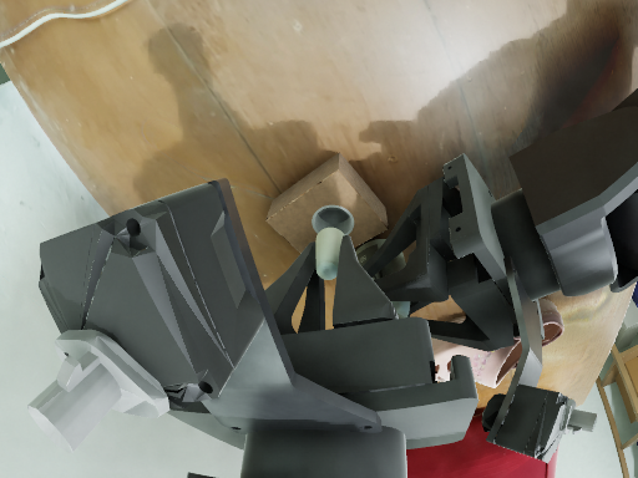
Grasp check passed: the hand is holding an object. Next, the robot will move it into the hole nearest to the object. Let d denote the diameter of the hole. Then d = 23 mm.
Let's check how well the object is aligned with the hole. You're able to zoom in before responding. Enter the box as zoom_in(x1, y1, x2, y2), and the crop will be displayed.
zoom_in(260, 150, 430, 320)
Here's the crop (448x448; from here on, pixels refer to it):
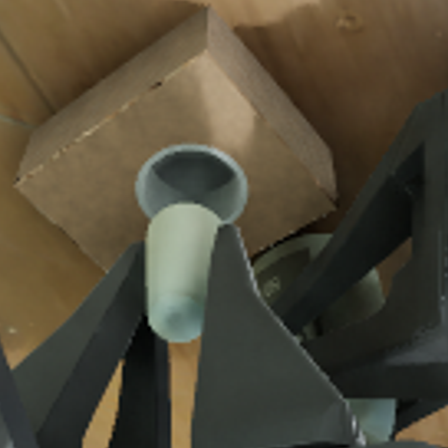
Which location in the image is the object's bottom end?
(187, 240)
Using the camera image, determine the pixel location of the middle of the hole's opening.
(191, 191)
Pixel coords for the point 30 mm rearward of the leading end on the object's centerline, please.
(168, 312)
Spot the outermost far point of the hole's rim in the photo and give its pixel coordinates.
(188, 229)
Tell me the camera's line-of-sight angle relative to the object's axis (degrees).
26°
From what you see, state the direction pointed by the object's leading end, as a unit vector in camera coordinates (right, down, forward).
[0.15, -0.42, 0.90]
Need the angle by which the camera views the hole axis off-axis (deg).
36°
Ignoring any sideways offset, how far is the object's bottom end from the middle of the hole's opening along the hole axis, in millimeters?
24 mm
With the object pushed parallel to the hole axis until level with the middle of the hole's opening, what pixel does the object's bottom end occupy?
(193, 176)
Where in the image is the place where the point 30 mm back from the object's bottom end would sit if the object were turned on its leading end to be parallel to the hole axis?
(178, 344)
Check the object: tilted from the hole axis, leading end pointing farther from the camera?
Yes
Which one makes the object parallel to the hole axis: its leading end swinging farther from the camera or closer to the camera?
Closer
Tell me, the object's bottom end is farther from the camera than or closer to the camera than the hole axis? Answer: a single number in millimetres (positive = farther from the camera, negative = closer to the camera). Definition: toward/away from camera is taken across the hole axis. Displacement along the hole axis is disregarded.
-4
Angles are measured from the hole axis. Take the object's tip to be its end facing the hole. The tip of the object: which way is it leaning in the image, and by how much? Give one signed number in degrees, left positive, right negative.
-4°
